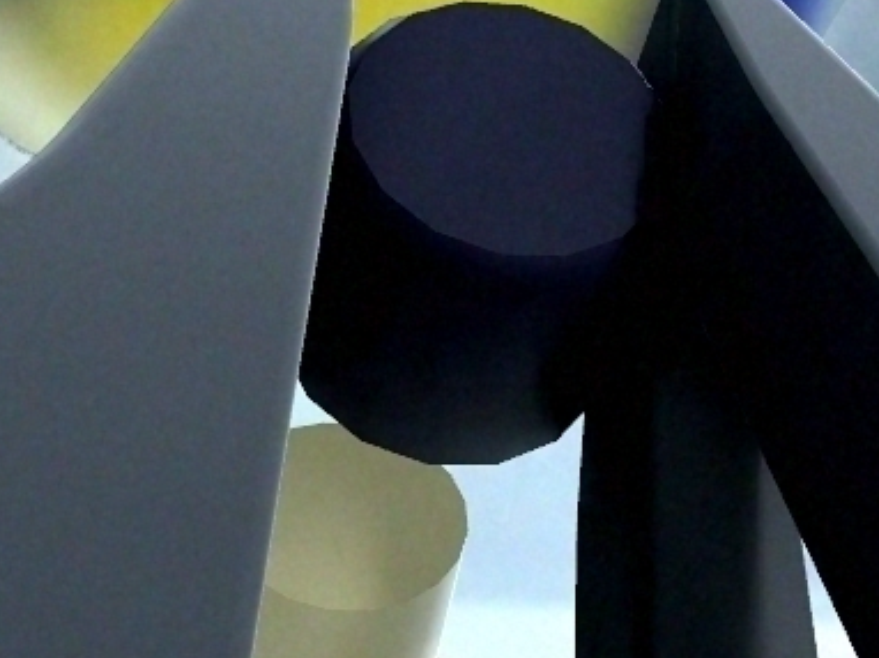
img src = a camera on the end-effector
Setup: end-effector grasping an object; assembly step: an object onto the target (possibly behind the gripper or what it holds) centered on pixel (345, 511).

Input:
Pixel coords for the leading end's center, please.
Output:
(443, 323)

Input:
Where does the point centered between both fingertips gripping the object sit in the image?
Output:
(485, 29)

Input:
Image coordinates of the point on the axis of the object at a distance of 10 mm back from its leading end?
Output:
(491, 184)

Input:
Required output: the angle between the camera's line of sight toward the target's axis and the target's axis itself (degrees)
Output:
43

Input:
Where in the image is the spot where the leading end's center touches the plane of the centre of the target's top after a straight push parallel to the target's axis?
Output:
(407, 491)

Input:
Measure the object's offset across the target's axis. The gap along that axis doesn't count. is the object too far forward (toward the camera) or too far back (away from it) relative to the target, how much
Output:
too far back, 2 mm

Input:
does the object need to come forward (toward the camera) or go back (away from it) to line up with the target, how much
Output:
forward, 2 mm

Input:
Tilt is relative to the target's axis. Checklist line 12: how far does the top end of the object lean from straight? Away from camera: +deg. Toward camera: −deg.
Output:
-13°

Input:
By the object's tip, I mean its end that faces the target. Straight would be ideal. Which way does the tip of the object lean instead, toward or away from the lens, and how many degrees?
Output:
Away from the lens, 13°

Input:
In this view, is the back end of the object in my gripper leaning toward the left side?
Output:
No

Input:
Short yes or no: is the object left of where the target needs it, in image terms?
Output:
No
